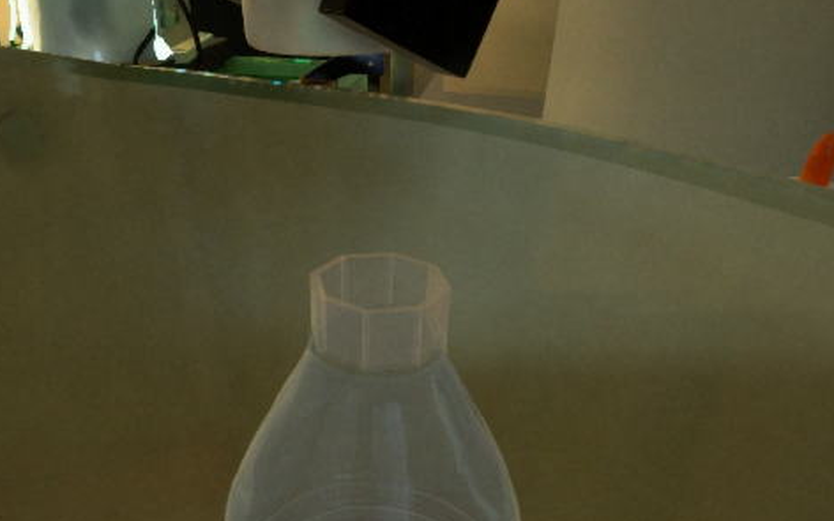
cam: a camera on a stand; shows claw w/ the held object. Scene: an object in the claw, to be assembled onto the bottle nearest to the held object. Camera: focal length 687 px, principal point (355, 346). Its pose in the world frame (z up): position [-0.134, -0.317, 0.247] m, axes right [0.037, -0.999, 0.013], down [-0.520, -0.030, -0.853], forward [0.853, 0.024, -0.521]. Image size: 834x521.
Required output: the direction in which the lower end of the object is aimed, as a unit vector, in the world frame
[-0.01, -0.04, -1.00]
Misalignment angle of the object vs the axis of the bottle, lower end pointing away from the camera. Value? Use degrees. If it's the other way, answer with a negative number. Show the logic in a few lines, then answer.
If it were straight, the object would be seen about 82° from end-on
It's seen about 83° from end-on
Its tail end leans 83 - 82 = 1° farther from the camera, so its lower end points closer to the camera
Final answer: -1
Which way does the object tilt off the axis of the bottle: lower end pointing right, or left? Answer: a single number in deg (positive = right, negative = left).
2
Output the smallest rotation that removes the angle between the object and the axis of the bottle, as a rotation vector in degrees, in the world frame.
[2, 0, 0]
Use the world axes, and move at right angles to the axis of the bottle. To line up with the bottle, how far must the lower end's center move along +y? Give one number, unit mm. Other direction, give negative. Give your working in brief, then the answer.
Move right ≈ 6.4 mm, along [0.02, -1.00, 0.00]
Move farther from the camera ≈ -10.1 mm, along [1.00, 0.02, 0.00]
y: 6.4 × -1.0 + -10.1 × 0.02 = -6.6 mm
Final answer: -6.6
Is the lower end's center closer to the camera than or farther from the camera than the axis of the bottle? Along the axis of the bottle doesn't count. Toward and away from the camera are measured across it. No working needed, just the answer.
Farther
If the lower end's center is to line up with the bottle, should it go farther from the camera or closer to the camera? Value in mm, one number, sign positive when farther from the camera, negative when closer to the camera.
-10.1
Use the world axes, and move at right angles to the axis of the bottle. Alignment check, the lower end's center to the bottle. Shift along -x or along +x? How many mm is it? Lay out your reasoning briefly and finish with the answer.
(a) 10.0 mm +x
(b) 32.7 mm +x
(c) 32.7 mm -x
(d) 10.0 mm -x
Move right ≈ 6.4 mm, along [0.02, -1.00, 0.00]
Move farther from the camera ≈ -10.1 mm, along [1.00, 0.02, 0.00]
x: 6.4 × 0.02 + -10.1 × 1.0 = -10.0 mm
Final answer: d
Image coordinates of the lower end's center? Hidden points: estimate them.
(341, 42)
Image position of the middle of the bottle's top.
(379, 280)
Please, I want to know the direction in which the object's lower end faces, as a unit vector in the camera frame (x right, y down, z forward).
[0.03, 0.86, 0.51]
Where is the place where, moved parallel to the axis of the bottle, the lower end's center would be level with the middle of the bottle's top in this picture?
(341, 254)
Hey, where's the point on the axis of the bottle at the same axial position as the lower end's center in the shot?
(386, 54)
